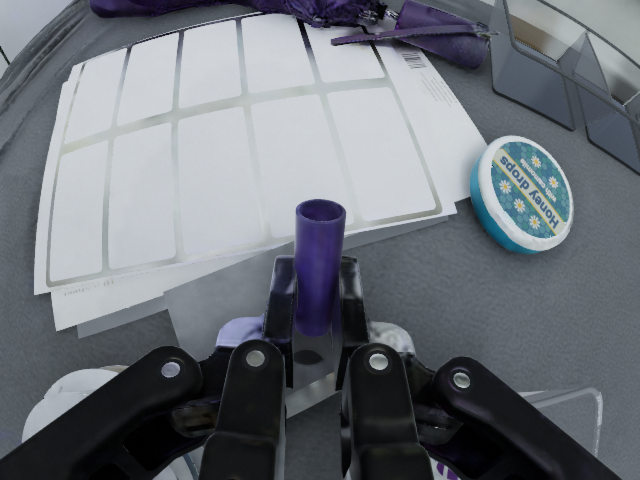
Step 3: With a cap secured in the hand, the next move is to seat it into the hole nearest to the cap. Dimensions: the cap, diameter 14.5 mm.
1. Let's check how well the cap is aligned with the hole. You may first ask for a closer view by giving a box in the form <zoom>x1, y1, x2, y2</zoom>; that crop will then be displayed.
<zoom>210, 170, 450, 410</zoom>
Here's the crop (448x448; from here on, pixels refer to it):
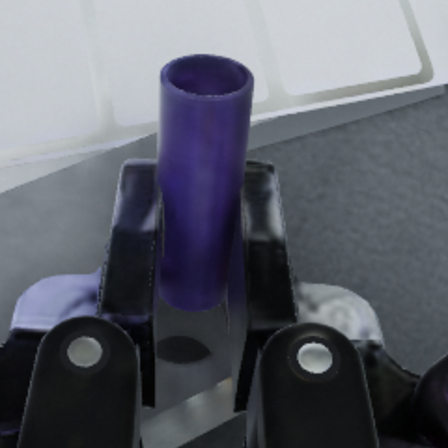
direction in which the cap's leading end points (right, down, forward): [-0.06, 0.83, 0.55]
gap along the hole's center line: 3 mm
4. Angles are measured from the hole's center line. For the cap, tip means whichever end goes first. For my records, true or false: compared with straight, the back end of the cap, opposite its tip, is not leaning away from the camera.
False
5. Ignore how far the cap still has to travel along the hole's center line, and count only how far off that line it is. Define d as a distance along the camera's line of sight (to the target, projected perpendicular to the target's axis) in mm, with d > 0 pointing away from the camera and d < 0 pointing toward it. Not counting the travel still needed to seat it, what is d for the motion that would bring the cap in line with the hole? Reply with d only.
-7
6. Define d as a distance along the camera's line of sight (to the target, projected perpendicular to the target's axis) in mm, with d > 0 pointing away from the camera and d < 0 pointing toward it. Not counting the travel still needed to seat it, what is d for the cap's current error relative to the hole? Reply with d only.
7
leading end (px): (193, 283)
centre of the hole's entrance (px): (181, 322)
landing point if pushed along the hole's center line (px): (192, 291)
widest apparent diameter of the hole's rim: 90 px
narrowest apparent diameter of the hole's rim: 80 px
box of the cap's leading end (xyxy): [155, 257, 230, 312]
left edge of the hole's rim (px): (136, 319)
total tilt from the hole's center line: 14.3°
